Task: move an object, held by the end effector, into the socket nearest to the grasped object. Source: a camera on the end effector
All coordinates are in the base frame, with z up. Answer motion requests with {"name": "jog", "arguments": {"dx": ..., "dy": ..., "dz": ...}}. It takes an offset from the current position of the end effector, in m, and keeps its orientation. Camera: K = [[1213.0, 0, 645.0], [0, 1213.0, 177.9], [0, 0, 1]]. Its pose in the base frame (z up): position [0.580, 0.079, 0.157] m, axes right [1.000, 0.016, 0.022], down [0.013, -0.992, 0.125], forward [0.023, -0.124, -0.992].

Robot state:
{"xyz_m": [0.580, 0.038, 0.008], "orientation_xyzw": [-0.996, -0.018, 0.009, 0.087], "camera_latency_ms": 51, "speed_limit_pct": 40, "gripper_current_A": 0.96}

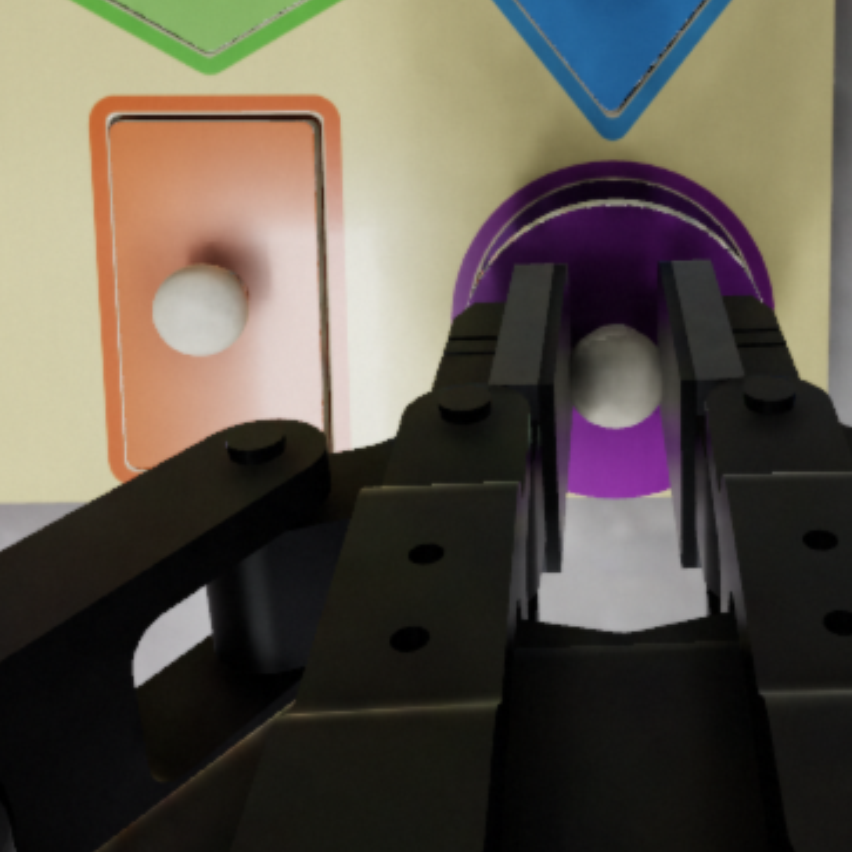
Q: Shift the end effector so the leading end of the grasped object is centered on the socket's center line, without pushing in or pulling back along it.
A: {"name": "jog", "arguments": {"dx": 0.000, "dy": 0.000, "dz": 0.000}}
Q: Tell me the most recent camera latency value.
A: 51 ms
